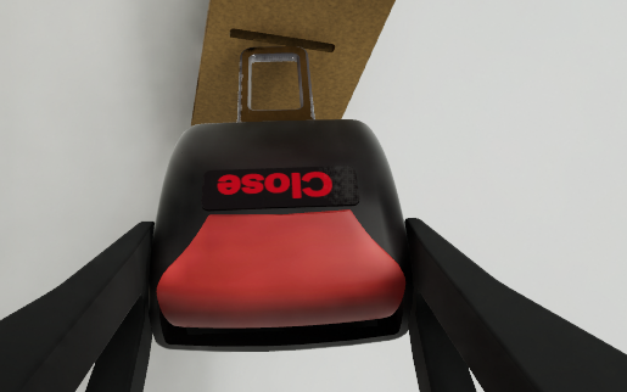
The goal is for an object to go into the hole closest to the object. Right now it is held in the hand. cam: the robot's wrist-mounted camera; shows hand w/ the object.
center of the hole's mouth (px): [282, 40]
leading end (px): [273, 49]
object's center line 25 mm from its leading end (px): [275, 105]
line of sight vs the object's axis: 36°
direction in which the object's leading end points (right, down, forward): [-0.05, -0.60, 0.80]
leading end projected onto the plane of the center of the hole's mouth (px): [274, 42]
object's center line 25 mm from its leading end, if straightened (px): [270, 117]

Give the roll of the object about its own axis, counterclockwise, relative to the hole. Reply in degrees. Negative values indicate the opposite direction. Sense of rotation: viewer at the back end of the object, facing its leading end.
+12

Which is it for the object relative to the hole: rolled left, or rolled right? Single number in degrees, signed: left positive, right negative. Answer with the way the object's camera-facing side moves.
+12

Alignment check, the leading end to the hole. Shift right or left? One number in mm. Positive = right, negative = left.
+3

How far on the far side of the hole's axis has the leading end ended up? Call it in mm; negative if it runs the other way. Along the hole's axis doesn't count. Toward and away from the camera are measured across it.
+1

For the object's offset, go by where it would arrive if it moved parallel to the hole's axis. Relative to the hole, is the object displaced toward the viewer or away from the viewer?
Away from the viewer

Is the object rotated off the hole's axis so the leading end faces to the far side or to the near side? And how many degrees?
12° to the far side

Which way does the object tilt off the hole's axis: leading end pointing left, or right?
left
